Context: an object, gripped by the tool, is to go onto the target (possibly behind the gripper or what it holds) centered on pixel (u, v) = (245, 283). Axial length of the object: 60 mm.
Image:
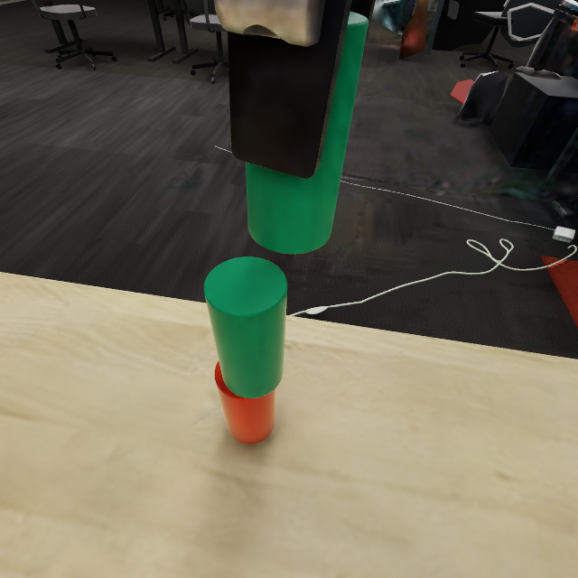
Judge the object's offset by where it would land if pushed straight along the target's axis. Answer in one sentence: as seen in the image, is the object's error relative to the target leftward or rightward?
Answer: Its error is rightward.
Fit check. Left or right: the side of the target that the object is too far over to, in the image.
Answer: Right
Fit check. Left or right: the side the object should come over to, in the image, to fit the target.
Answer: Left
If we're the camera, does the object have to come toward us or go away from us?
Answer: toward us
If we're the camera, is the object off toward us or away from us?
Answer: away from us
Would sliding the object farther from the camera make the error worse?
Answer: Yes
